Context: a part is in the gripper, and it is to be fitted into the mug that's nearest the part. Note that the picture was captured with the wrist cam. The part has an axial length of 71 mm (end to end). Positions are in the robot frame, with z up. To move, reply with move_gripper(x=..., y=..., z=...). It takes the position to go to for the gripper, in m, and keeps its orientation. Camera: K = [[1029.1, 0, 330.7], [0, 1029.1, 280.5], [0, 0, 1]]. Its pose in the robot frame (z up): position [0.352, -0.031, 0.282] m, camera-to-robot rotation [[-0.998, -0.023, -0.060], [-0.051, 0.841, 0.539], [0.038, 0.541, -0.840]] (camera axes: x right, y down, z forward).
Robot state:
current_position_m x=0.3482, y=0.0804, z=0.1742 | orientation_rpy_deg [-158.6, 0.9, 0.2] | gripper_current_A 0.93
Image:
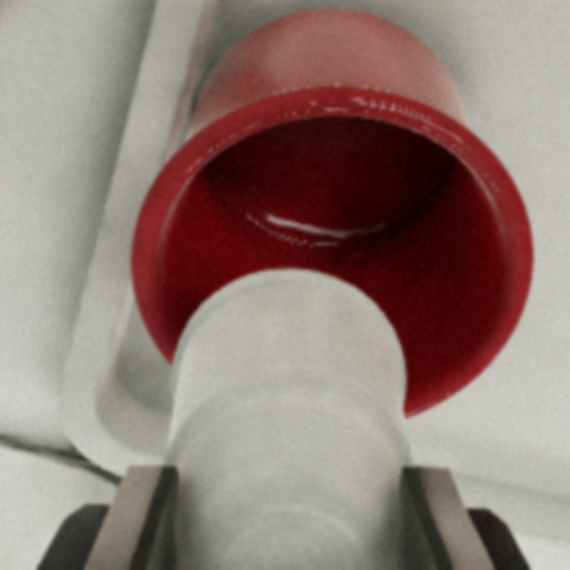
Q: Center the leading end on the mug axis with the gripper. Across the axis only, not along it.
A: move_gripper(x=0.3385, y=0.0805, z=0.1742)
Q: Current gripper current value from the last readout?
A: 0.93 A
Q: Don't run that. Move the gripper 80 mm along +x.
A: move_gripper(x=0.4282, y=0.0804, z=0.1742)
